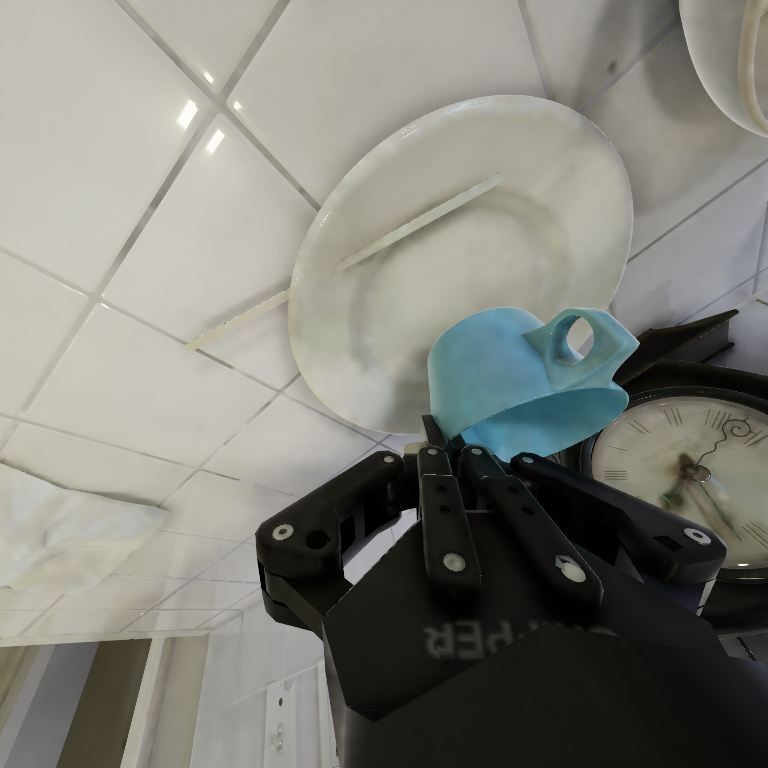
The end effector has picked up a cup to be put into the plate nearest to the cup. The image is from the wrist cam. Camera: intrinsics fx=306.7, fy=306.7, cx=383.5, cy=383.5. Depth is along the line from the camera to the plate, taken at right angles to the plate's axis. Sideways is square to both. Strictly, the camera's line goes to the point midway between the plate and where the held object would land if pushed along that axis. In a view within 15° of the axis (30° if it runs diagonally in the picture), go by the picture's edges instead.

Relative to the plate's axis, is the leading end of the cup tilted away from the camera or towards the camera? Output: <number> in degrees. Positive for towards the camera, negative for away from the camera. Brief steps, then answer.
If it were straight, the cup would be seen about 47° from end-on
It's seen about 56° from end-on
Its rear end leans 56 - 47 = 9° away from the camera, so its leading end points towards the camera
Answer: +9

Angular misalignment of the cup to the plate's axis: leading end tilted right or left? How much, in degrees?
right, 10°

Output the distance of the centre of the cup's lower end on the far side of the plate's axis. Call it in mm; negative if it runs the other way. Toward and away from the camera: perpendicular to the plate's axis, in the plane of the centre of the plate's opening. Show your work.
Leading end at (480,347), plate at (465,328)
Gap along the axis ≈ 8.1 mm
Pushed straight in, it lands at (474,340)
Its miss has a component of 15.6 px away from the camera
Scale that way ≈ 1.13 px/mm
Offset = 15.6 / 1.13 = 13.8 mm
Answer: +13.8
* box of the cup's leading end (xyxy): [427, 305, 535, 379]
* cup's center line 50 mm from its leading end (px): (513,416)
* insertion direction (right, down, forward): [-0.23, -0.66, 0.71]
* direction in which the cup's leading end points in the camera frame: [-0.19, -0.81, 0.55]
